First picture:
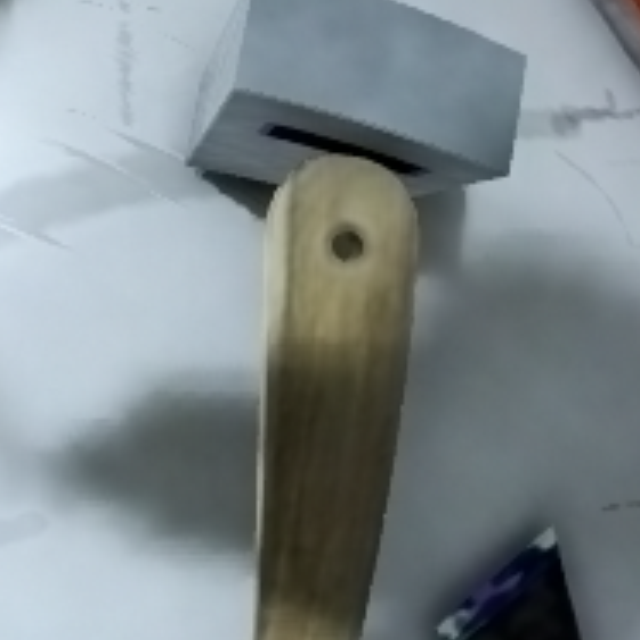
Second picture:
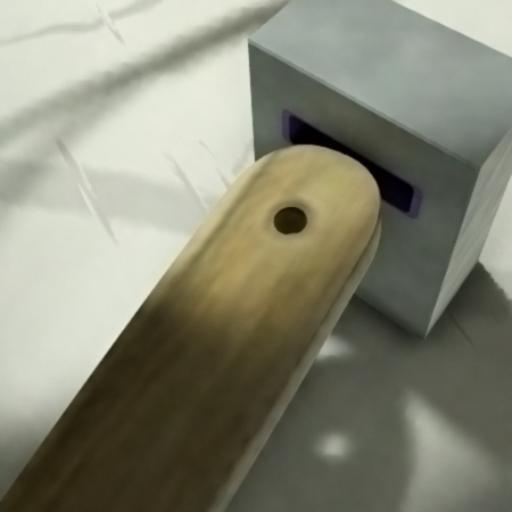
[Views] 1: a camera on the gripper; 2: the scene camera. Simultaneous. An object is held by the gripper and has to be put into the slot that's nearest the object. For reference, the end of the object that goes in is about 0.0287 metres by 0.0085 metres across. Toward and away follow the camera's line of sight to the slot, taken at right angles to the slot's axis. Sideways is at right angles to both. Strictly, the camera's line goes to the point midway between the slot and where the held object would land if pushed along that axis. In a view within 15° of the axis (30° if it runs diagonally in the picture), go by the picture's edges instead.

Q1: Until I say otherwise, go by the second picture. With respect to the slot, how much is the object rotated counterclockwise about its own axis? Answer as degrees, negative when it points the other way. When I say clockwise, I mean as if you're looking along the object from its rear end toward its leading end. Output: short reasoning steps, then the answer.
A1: Across its leading end, its midline runs from (307, 150) to (372, 175)
Matched to the slot, that would run from (307, 148) to (372, 177)
So it's rolled about 5° counterclockwise
So: 5
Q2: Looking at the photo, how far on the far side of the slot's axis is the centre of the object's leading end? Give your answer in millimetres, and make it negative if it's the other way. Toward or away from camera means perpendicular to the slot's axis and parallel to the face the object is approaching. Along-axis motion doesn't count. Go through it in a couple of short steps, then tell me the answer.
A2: The second picture: leading end at (339, 162), slot at (347, 163)
The first picture: leading end at (345, 158), slot at (345, 149)
Let g be the gap along the axis, d the offset away from the second picture's camera, and s the offset to the right in the second picture
s ≈ -1.3 mm
In the second picture it looks 1.0 mm out along the axis: 0.86 g + 0.52 d = 1.0
In the first picture it looks 0.4 mm across the axis (right is positive): -0.61 d + 0.79 s = 0.4
Solving: g = 2.6 mm, d = -2.3 mm
So: -2.3
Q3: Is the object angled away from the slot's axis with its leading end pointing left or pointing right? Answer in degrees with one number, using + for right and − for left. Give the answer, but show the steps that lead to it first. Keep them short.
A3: Leading end at (339, 162)
50 mm back along its center line: (193, 387)
If it were straight, that would be at (158, 361)
The difference has a component of 43.5 px right
At about 6.41 px/mm, that's 43.5 / 6.41 = 6.8 mm
Its rear end leans asin(6.8 / 50) = 8° that way, so its leading end points left
So: -8
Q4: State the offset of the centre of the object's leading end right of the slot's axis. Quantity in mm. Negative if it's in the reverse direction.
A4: -1.3
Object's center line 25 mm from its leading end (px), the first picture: (340, 279)
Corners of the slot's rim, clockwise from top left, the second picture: (289, 113), (414, 187), (408, 215), (289, 141)
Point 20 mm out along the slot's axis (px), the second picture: (285, 231)
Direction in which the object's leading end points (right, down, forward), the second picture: [0.51, -0.65, 0.57]
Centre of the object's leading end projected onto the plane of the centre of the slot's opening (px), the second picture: (346, 154)
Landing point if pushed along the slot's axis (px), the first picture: (347, 146)
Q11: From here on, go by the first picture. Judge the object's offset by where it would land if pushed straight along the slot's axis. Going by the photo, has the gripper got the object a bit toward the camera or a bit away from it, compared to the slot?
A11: A bit toward the camera, 2.5 mm.
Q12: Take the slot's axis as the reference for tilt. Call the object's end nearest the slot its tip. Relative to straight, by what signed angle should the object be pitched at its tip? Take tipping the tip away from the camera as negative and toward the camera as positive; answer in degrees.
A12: -3°
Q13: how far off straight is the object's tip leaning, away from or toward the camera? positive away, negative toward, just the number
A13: -3°
